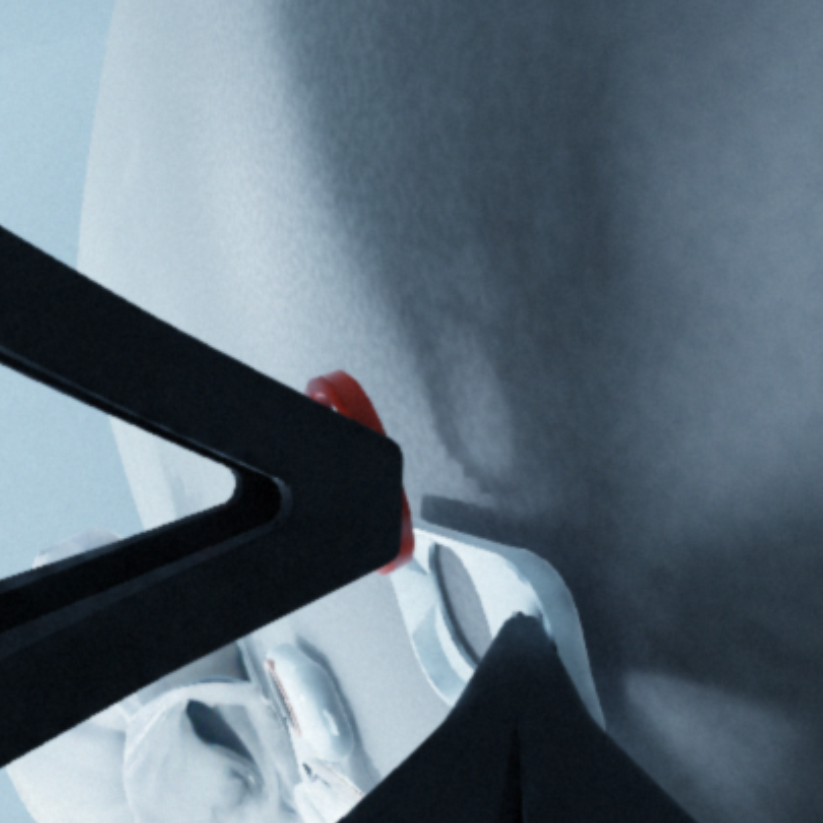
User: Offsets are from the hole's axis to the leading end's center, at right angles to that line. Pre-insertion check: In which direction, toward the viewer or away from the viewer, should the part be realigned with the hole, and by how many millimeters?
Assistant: Away from the viewer, 13 mm
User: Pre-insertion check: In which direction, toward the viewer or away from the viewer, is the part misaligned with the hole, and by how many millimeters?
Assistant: Toward the viewer, 13 mm
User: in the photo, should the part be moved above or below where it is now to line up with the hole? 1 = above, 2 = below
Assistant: 2
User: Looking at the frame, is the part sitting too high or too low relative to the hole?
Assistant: Too high
